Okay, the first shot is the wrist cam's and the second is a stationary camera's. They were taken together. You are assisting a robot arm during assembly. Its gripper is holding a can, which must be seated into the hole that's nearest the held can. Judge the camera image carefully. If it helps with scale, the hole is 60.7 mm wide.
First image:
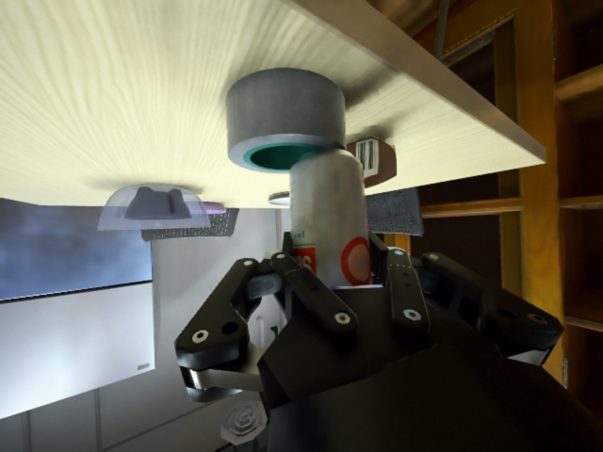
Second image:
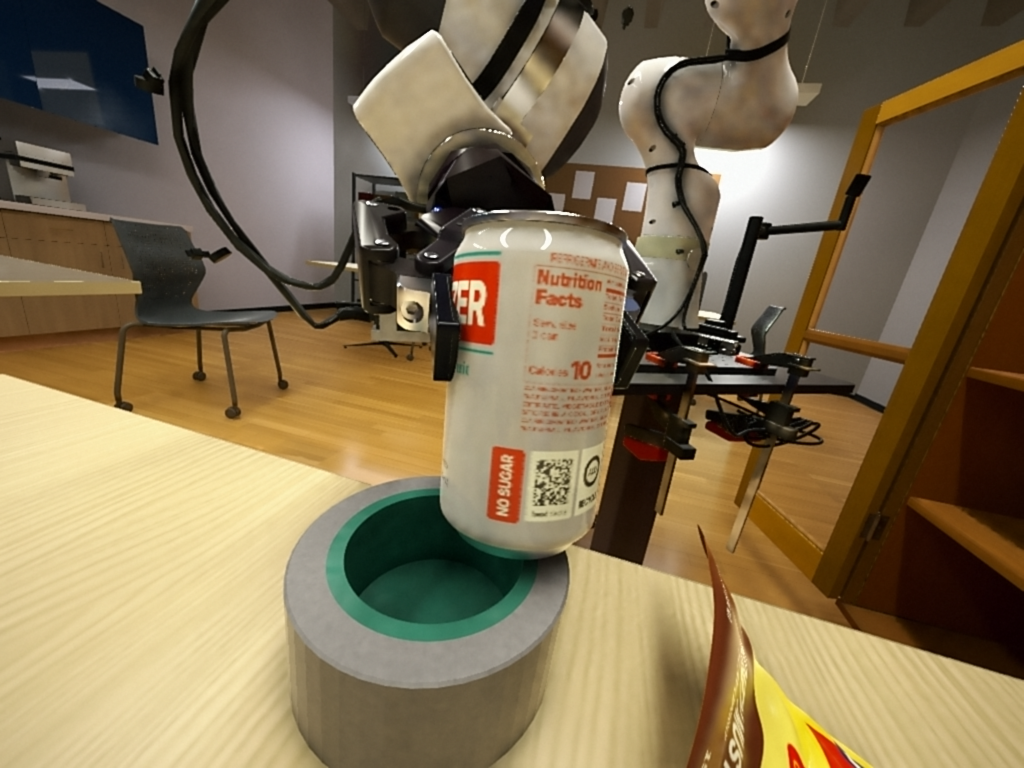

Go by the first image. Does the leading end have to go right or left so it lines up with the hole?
left
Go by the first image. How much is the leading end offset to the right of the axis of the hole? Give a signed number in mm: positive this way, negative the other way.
+29.4
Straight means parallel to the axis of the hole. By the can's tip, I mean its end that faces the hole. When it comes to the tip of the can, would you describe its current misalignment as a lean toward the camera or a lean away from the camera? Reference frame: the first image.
Away
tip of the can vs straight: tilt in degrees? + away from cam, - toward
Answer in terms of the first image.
+8°
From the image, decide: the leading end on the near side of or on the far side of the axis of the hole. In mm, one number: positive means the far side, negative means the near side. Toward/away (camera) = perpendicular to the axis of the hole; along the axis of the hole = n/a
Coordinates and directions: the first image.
-2.5
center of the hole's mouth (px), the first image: (288, 159)
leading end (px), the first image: (324, 162)
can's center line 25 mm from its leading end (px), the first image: (326, 192)
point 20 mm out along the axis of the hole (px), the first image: (289, 184)
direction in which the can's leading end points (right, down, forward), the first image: [-0.03, -0.99, 0.13]
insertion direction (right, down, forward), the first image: [-0.04, -1.00, 0.00]
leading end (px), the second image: (515, 522)
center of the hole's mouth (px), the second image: (438, 545)
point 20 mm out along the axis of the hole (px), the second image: (442, 496)
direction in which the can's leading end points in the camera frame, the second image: [-0.09, 0.98, 0.17]
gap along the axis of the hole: 4.3 mm
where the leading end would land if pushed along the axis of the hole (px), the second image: (514, 531)
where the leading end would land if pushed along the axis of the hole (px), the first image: (324, 156)
